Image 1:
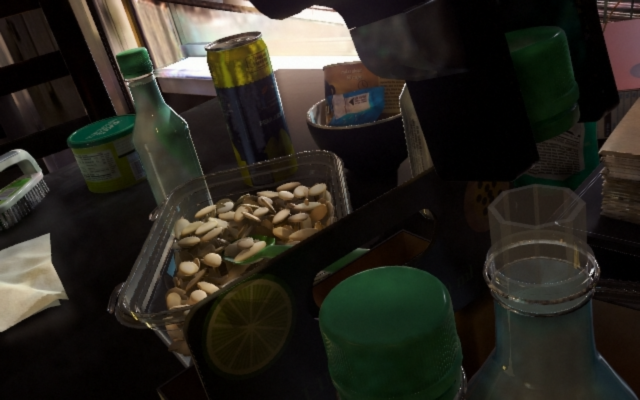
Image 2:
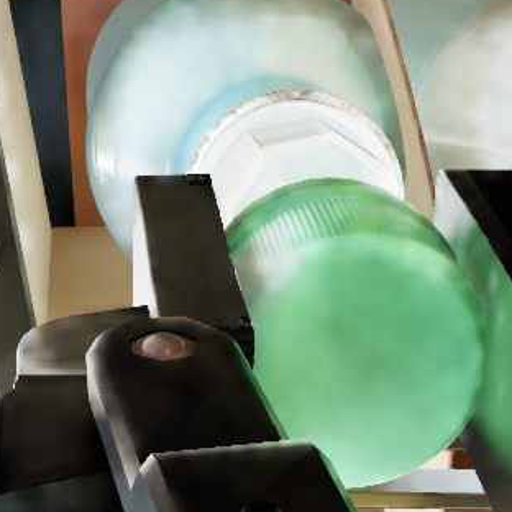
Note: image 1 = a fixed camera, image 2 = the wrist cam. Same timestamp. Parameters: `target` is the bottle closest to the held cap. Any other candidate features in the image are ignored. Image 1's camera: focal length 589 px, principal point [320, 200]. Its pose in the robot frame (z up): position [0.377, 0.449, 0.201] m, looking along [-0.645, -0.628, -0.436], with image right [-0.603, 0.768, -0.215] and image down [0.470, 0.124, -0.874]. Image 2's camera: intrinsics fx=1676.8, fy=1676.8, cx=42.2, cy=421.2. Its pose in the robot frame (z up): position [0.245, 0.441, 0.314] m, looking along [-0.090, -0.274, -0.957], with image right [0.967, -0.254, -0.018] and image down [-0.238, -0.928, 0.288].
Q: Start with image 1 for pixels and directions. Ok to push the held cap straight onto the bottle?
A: Not yet. Swing the held cap's back end 7° right and 3° to the near side, pivoting on its leading end. Move the held cap 2.2 mm right and 3.4 mm to the near side. Then push it straight on.

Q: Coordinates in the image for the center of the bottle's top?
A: [535, 205]

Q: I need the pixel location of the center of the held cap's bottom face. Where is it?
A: [519, 128]

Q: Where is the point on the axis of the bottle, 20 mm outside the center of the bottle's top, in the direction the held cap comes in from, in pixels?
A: [529, 123]

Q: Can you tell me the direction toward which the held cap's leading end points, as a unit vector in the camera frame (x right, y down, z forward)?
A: [0.32, 0.89, 0.34]

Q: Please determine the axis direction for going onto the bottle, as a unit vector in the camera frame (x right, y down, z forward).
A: [0.22, 0.87, 0.44]

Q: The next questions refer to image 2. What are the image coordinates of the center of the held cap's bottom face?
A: [321, 296]

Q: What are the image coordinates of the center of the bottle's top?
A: [313, 227]

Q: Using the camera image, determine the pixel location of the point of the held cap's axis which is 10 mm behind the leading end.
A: [338, 333]

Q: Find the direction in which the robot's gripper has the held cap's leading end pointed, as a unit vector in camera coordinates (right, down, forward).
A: [-0.01, -0.42, 0.91]

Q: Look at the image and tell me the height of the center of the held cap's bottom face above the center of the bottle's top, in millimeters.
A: 17.6 mm

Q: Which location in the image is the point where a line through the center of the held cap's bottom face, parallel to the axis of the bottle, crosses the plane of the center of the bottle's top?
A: [298, 261]

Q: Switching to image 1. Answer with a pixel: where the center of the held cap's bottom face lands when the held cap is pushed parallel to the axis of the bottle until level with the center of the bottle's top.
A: [524, 198]

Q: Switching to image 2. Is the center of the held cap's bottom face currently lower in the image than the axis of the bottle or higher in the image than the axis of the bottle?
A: lower
